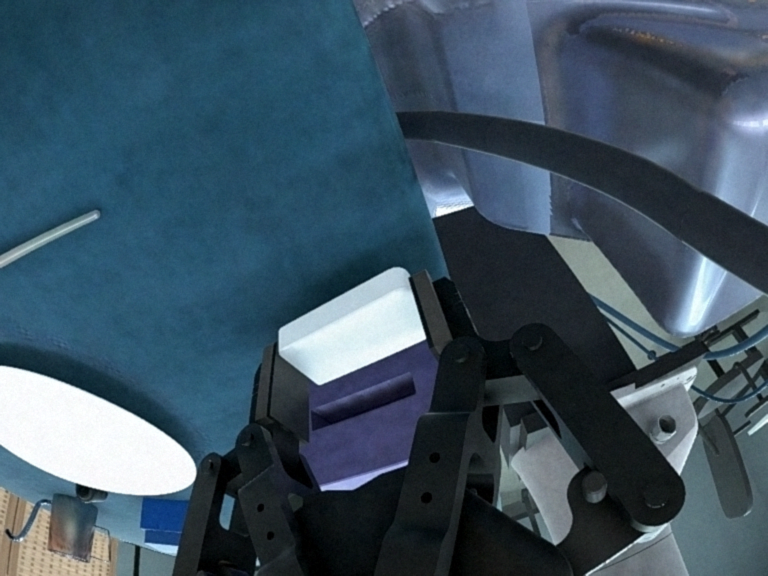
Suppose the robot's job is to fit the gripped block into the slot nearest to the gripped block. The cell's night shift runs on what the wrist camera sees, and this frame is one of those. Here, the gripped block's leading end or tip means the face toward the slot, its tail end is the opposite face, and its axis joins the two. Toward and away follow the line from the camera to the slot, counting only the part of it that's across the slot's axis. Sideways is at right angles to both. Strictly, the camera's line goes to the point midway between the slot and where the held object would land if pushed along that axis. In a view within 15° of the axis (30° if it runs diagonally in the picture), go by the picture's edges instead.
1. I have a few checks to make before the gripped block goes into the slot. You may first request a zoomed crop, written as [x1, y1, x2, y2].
[270, 210, 600, 540]
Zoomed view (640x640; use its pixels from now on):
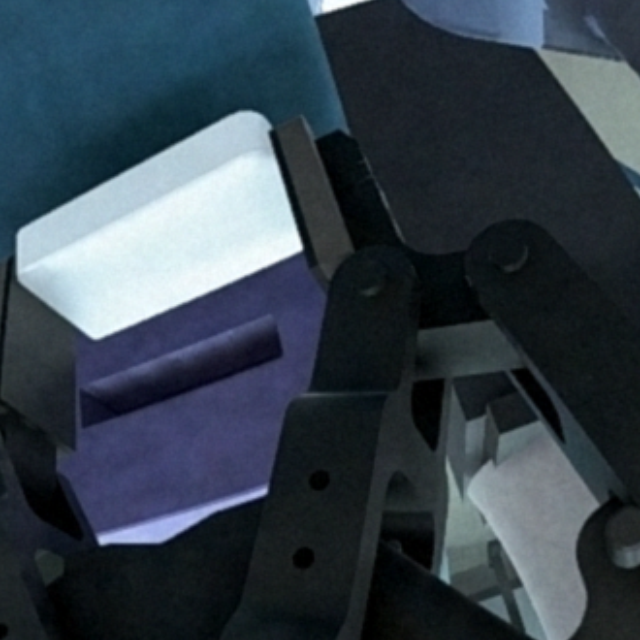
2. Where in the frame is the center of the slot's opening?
(174, 374)
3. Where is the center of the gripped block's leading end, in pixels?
(202, 271)
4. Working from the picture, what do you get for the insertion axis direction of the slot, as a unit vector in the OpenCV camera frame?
[0.42, 0.61, 0.67]
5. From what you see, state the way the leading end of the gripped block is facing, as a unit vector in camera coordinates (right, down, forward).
[0.43, 0.59, 0.68]
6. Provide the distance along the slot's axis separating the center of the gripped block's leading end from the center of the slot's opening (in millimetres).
31
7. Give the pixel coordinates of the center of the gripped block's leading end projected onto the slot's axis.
(108, 317)
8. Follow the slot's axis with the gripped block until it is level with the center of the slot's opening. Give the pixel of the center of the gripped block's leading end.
(259, 335)
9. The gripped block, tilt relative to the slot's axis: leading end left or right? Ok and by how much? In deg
1° right
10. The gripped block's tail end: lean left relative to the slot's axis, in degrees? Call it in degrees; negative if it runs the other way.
1
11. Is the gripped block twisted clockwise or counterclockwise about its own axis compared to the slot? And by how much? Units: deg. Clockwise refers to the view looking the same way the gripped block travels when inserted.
1° counterclockwise
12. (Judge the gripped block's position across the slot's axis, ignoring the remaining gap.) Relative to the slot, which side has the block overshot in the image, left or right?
Right
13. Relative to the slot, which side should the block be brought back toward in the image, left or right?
Left
